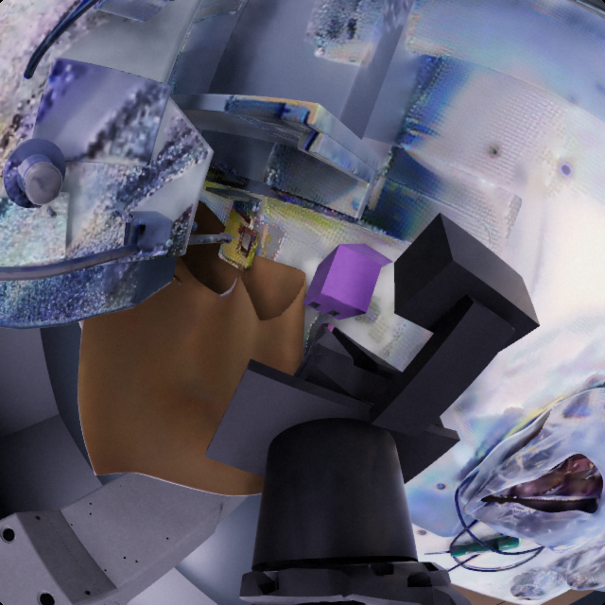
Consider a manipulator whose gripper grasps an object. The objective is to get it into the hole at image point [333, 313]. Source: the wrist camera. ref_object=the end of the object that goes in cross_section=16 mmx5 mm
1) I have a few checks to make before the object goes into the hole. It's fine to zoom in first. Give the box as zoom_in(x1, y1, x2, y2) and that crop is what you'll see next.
zoom_in(290, 260, 390, 360)
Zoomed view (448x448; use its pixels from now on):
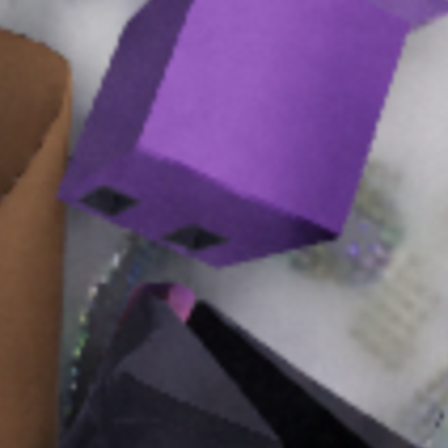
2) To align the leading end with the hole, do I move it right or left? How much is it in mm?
right, 1.6 mm
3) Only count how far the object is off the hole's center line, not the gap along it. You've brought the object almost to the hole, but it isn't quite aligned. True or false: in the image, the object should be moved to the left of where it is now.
False
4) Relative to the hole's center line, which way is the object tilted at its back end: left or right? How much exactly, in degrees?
right, 0.1°
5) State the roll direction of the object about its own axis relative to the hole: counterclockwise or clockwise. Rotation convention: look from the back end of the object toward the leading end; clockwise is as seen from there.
clockwise
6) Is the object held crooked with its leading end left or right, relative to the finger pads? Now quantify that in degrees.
Can't tell exactly from this view: somewhere between 60.0° left and 25.0° right. A closer look or another angle would help.
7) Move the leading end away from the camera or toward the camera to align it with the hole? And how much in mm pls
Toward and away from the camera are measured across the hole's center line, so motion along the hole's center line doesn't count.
Unclear from this view: probably between 1.0 mm away and 16.0 mm away. I'd look again from closer, or from another side.
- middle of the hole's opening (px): [193, 239]
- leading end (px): [164, 287]
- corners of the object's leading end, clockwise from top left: [132, 281], [172, 280], [199, 292], [157, 293]
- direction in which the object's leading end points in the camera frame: [0.36, -0.91, 0.21]
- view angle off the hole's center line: 77.8°
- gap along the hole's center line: 10.9 mm
